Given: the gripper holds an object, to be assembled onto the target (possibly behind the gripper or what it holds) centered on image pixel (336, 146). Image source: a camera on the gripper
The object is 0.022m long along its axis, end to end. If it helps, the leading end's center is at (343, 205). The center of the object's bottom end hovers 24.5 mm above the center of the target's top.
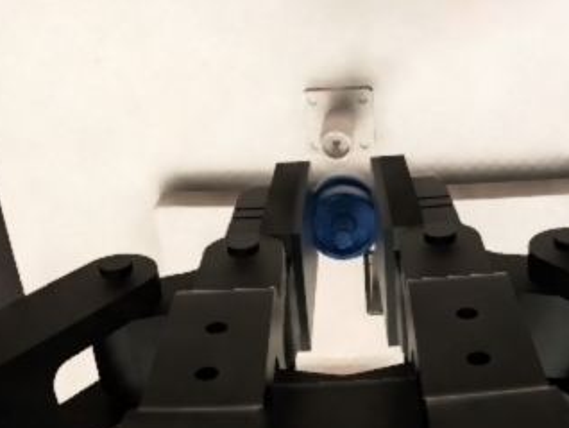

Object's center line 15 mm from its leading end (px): (344, 226)
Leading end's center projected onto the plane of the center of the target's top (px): (348, 155)
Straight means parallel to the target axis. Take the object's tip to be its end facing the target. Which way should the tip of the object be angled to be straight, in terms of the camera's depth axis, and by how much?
Toward the camera, 14°
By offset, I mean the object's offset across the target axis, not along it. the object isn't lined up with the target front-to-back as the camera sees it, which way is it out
back, away from the camera
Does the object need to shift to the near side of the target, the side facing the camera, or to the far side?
near
